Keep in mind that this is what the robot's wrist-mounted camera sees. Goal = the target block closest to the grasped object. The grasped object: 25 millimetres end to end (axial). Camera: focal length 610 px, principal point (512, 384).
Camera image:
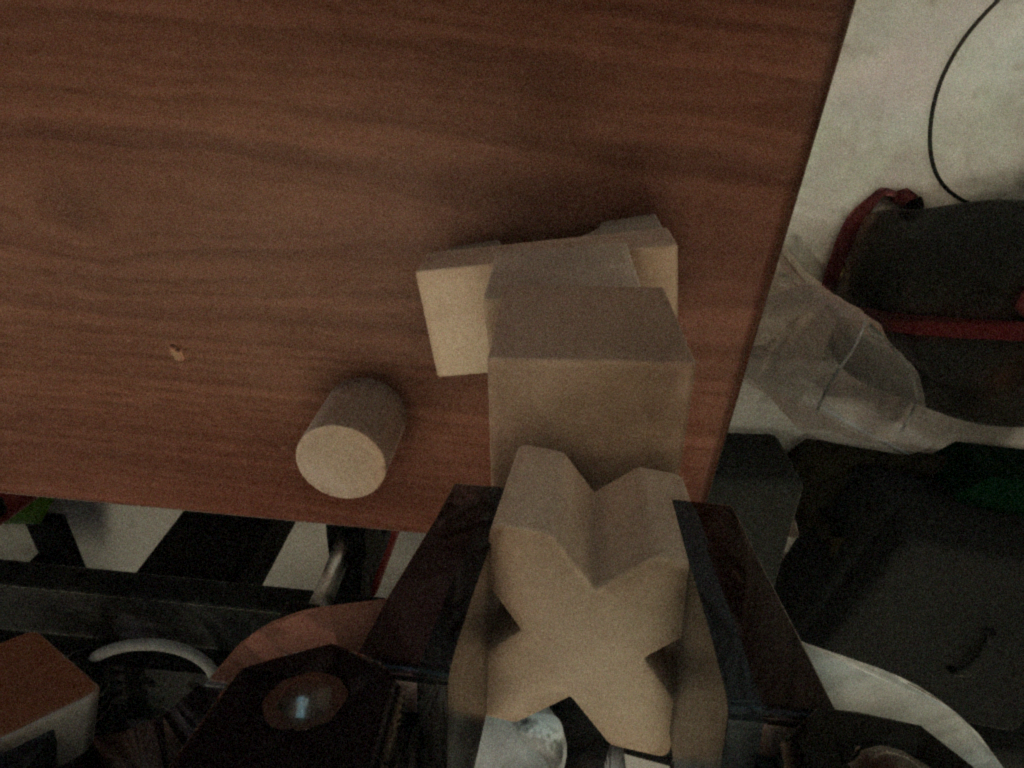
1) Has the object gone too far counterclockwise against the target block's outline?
No

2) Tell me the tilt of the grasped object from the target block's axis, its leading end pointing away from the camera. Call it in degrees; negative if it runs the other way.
16

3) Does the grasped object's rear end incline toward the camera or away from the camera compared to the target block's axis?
Toward

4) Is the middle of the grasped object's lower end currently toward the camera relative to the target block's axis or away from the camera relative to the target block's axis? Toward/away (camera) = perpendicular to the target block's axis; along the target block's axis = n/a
Away

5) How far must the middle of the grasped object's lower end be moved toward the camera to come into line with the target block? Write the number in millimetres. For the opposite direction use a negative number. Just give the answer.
10.0

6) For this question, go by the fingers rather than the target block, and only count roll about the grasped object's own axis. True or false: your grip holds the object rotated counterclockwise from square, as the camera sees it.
False

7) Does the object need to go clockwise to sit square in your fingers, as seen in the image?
No

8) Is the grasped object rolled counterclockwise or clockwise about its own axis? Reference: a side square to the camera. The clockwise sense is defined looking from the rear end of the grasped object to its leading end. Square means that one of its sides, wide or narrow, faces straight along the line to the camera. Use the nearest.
Clockwise

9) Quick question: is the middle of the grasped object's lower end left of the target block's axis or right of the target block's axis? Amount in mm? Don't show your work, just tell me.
1.0 mm left

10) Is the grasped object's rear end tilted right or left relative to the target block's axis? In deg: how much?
2 degrees left

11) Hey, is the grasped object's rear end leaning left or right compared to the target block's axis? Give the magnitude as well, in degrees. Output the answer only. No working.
2 degrees left

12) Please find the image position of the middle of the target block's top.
(586, 445)

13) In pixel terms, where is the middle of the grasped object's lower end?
(585, 533)

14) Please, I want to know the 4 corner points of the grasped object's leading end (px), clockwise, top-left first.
(519, 442), (684, 474), (648, 621), (494, 587)

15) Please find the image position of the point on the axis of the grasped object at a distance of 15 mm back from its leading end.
(583, 591)

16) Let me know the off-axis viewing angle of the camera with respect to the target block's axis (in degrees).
36

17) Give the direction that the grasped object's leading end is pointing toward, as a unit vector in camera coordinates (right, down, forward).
[0.13, -0.24, 0.96]

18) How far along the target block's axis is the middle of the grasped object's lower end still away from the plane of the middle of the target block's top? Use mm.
8.1 mm

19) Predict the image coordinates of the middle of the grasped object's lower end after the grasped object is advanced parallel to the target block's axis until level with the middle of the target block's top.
(582, 497)

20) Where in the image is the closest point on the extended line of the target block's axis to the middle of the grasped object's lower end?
(588, 479)
